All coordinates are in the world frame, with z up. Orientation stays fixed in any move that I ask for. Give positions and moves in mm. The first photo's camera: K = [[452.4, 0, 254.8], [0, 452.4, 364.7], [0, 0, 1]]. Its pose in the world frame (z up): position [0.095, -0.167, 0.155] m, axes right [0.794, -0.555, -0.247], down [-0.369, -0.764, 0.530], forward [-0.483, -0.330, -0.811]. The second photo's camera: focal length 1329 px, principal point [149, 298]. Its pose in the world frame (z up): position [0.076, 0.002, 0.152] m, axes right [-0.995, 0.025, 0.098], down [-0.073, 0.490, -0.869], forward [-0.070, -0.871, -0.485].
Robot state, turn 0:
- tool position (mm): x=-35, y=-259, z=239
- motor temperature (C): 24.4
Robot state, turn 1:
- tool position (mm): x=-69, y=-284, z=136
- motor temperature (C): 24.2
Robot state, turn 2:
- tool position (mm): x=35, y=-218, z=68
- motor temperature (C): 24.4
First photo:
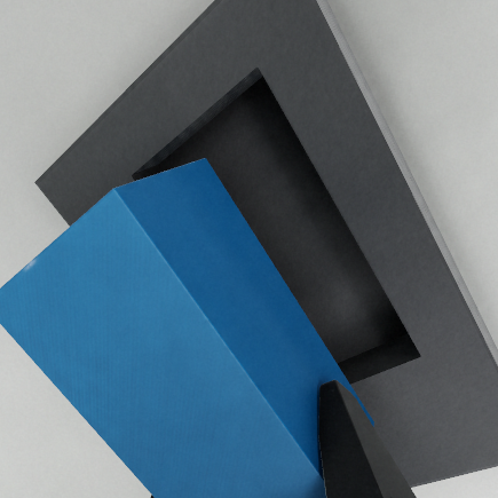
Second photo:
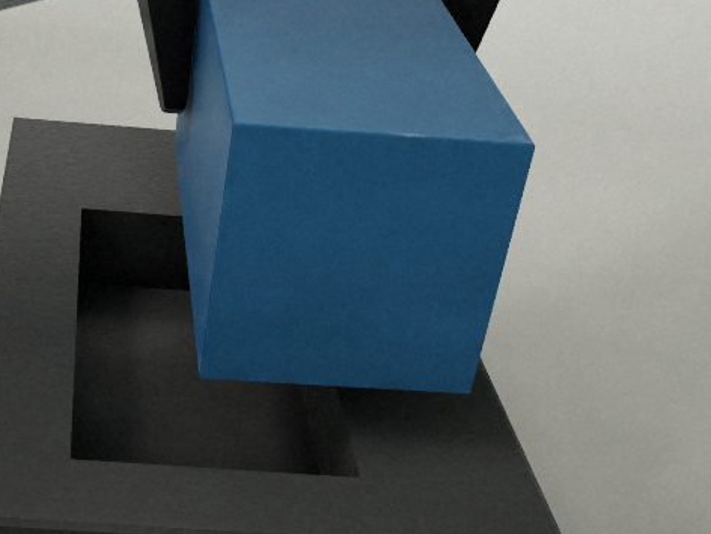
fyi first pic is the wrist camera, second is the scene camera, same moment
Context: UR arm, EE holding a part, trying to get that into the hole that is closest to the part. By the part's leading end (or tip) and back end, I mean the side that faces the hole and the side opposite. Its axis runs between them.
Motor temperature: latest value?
24.4 C

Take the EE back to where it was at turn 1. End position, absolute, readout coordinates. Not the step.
x=-69, y=-284, z=136

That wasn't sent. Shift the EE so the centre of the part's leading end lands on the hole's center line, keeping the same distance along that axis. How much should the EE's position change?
x=17, y=8, z=0
